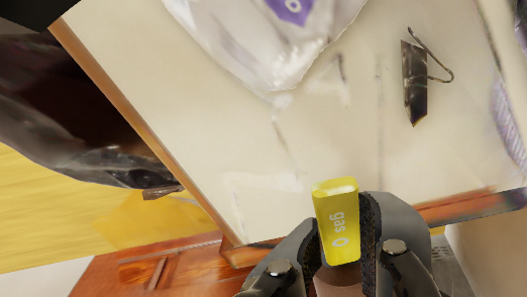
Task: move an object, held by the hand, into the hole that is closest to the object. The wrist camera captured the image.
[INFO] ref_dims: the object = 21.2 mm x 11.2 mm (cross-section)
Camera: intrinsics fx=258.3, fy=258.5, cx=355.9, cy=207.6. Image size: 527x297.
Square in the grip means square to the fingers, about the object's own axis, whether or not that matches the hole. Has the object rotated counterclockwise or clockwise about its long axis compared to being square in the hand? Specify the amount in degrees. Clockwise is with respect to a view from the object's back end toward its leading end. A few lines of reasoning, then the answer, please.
Across its leading end, its midline runs from (326, 260) to (359, 253)
Square in the fingers, that would run from (326, 258) to (360, 255)
So it's rolled about 10° counterclockwise
=> 10° counterclockwise

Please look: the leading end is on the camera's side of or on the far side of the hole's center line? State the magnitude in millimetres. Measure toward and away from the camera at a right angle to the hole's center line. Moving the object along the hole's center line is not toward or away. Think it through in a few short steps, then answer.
Leading end at (343, 256), hole at (343, 254)
Gap along the axis ≈ 1.7 mm
Pushed straight in, it lands at (343, 258)
Its miss has a component of 3.5 px towards the camera
Scale that way ≈ 1.36 px/mm
Offset = 3.5 / 1.36 = 2.6 mm
=> 2.6 mm to the camera's side

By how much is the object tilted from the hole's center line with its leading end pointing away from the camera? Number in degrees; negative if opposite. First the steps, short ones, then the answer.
If it were straight, the object would be seen about 34° from end-on
It's seen about 30° from end-on
Its back end leans 34 - 30 = 4° towards the camera, so its leading end points away from the camera
=> 4

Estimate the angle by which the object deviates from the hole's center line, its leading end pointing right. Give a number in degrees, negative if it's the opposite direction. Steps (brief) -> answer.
Leading end at (343, 256)
50 mm back along its center line: (336, 202)
If it were straight, that would be at (338, 197)
The difference has a component of 2.0 px left
At about 2.13 px/mm, that's 2.0 / 2.13 = 0.9 mm
Its back end leans asin(0.9 / 50) = 1° that way, so its leading end points right
=> 1
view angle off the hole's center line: 34°
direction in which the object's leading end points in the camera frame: [0.03, 0.65, 0.76]
